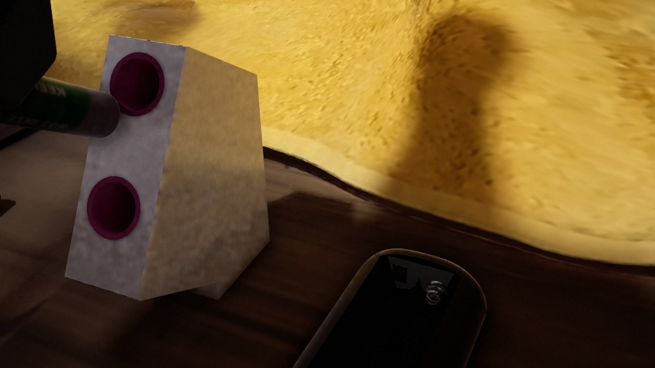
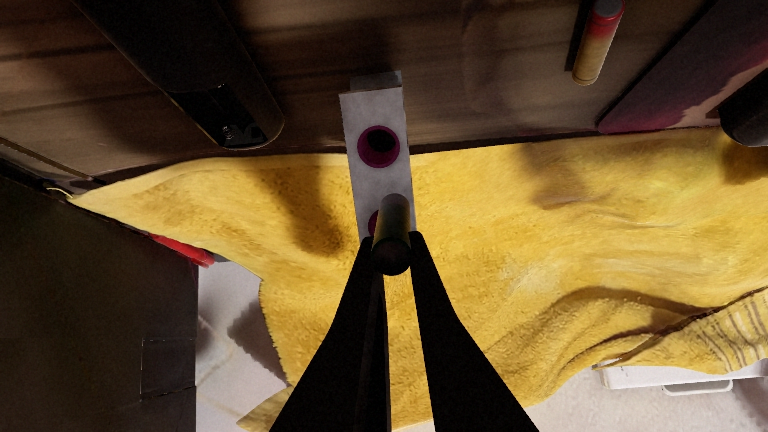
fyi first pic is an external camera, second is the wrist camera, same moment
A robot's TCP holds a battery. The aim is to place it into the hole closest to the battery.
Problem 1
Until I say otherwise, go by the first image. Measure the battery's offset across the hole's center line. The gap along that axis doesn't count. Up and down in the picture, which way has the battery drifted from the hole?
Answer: Down

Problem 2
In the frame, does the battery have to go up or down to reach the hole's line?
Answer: It has to go up in the frame.

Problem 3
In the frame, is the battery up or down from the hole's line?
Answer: It's down from the line in the frame.

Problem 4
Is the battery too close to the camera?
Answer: No.
